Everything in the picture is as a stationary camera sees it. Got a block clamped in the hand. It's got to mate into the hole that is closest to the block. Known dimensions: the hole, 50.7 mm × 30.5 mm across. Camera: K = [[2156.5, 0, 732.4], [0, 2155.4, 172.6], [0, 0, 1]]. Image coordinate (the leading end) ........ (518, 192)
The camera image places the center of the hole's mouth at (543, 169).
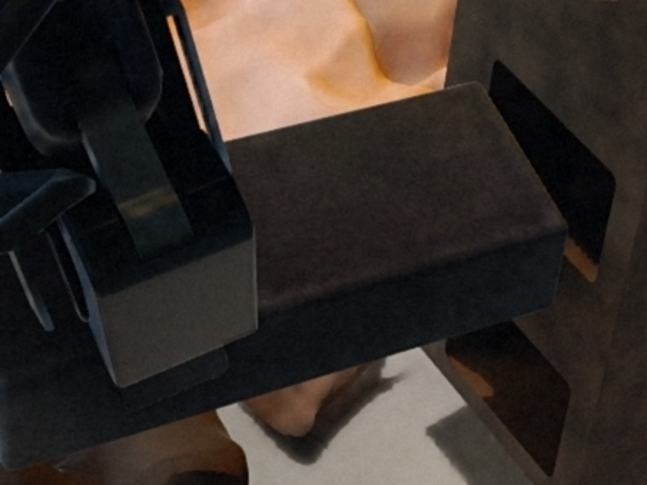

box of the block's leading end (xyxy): [467, 76, 574, 307]
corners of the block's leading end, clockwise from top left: (481, 76), (574, 227), (556, 307), (467, 159)
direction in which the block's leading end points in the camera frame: [0.85, -0.24, 0.46]
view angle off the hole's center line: 59 degrees
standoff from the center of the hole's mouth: 4 mm
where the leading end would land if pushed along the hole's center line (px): (533, 188)
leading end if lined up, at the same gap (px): (529, 172)
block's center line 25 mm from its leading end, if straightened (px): (424, 217)
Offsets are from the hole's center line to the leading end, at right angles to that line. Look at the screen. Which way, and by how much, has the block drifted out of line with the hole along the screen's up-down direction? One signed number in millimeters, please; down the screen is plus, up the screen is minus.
+4 mm
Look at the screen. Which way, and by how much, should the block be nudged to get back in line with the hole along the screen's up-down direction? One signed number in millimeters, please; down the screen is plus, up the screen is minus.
-4 mm
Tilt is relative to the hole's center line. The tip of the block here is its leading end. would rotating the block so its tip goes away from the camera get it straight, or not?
yes
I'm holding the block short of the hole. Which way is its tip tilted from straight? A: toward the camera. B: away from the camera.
A
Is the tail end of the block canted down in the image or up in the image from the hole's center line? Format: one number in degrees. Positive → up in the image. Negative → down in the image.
0
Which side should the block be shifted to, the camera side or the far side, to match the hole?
The camera side, 7 mm.
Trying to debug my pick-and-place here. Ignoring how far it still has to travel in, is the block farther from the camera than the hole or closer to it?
Farther
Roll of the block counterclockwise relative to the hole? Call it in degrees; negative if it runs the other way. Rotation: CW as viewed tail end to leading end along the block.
-9
